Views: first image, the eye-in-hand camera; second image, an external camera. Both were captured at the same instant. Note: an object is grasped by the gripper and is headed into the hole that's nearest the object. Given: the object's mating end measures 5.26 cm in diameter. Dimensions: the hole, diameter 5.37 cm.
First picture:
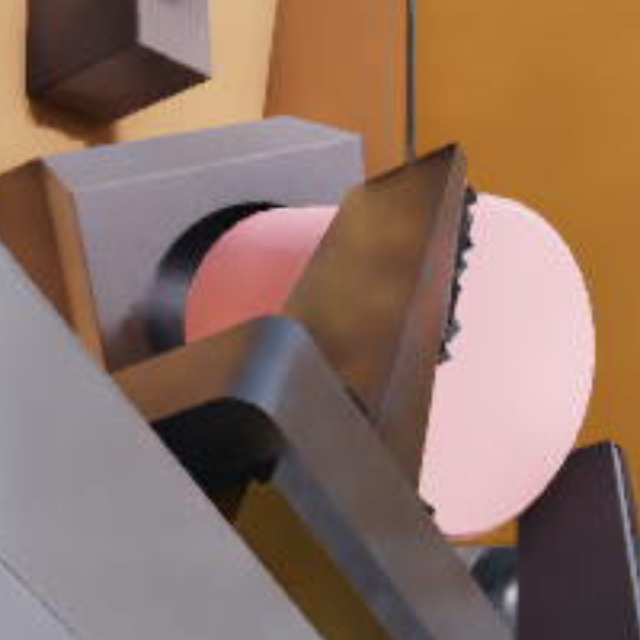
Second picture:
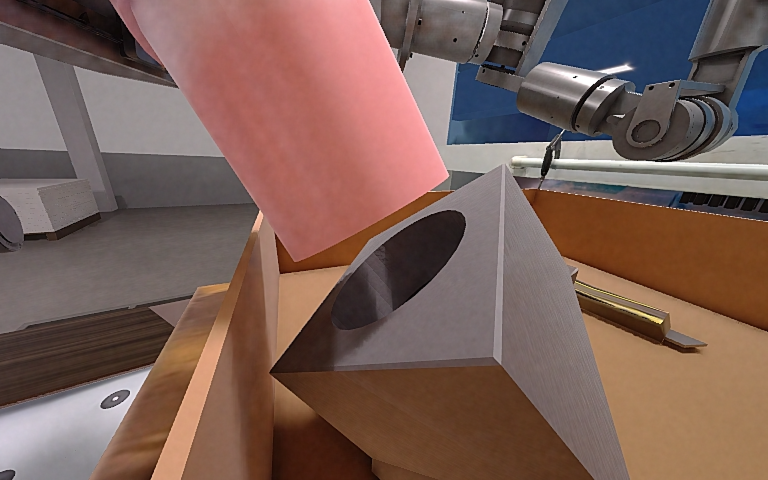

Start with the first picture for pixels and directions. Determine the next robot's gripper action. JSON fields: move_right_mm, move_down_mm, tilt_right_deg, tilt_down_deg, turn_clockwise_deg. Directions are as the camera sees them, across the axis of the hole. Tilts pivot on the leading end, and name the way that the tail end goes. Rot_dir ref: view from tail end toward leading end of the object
{"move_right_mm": -3.7, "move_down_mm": 1.8, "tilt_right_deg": -4, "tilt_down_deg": 11, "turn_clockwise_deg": 0}
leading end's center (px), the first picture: (288, 313)
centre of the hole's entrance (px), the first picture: (251, 303)
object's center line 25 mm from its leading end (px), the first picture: (340, 327)
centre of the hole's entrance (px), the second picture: (392, 261)
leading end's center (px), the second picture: (370, 217)
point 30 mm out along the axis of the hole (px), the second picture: (332, 190)
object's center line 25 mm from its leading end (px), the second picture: (329, 142)
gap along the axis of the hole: 16.4 mm
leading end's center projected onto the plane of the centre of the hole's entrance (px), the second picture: (402, 255)
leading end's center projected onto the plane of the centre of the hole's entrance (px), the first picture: (264, 293)
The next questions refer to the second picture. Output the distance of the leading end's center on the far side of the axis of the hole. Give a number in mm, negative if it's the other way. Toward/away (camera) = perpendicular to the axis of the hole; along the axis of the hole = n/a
-1.4
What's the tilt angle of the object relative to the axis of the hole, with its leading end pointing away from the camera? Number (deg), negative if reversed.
-4
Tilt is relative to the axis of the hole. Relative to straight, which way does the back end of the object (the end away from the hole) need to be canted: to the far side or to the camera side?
Camera side
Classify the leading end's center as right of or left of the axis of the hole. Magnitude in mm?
3.9 mm right
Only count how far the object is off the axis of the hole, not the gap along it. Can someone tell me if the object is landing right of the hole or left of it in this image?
It's landing right of it.
